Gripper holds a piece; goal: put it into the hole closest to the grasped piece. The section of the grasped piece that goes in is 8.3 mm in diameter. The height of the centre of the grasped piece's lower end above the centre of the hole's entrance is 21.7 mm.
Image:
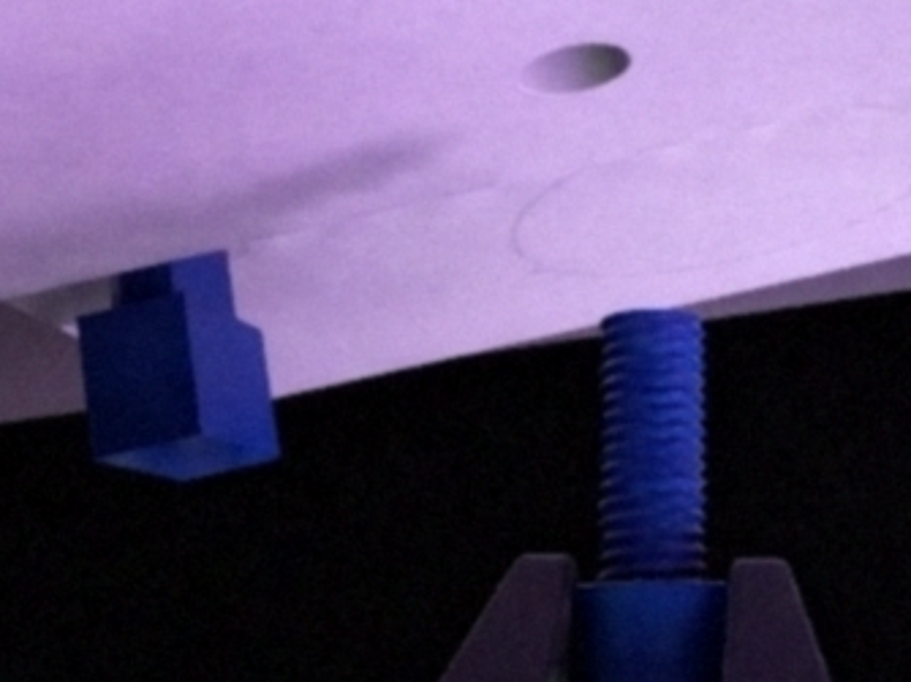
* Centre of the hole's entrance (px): (574, 71)
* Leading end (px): (651, 321)
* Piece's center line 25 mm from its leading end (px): (656, 652)
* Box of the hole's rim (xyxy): [519, 45, 629, 95]
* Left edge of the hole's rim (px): (519, 82)
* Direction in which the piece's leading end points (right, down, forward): [-0.02, -0.97, 0.26]
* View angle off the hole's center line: 66 degrees
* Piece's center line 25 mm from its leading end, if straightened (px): (721, 644)
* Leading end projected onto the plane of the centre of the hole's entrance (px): (597, 68)
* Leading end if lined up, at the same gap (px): (628, 325)

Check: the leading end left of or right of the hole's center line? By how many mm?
Right, 1.8 mm

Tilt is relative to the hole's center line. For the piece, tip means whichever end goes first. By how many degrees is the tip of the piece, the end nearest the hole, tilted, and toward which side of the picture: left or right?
11° to the right
